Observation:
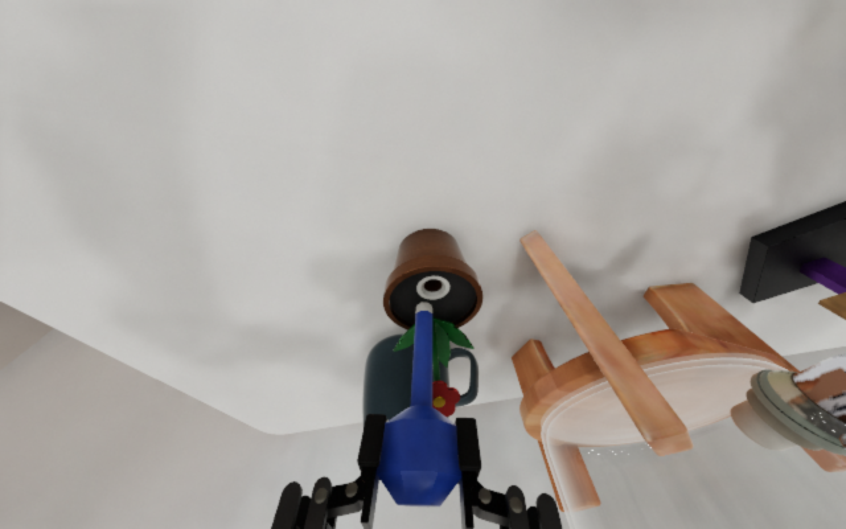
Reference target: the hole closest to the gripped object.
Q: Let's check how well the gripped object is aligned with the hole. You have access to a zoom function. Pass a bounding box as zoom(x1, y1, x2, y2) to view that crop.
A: zoom(360, 240, 500, 380)
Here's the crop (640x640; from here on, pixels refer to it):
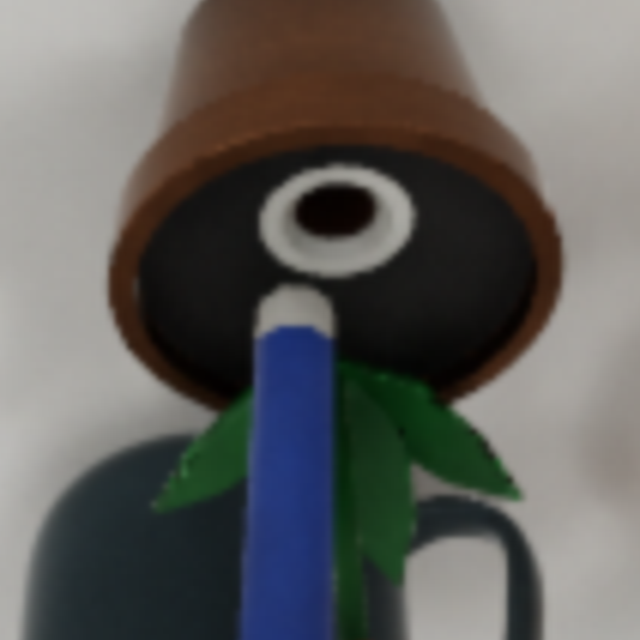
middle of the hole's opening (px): [336, 223]
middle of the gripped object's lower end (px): [296, 304]
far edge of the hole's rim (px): [338, 259]
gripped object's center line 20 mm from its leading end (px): [292, 437]
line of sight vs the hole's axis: 45 deg
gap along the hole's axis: 14.7 mm
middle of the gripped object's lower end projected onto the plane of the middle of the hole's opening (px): [292, 227]
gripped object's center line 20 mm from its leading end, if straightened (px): [302, 429]
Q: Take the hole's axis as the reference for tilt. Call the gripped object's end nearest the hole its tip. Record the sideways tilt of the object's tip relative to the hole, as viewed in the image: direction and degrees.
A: Right, 4°
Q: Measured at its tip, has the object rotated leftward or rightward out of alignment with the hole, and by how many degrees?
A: Rightward, 4°
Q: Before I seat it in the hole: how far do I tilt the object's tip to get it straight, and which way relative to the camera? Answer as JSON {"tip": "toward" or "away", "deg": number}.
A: {"tip": "away", "deg": 4}
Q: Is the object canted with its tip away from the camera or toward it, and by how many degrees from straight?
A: Tip toward the camera, 4°
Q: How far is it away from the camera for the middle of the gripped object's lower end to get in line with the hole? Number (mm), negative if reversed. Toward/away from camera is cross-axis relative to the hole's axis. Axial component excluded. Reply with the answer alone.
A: -0.1
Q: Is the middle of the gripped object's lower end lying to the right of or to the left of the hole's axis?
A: left
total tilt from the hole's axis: 6 deg
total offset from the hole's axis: 6.5 mm
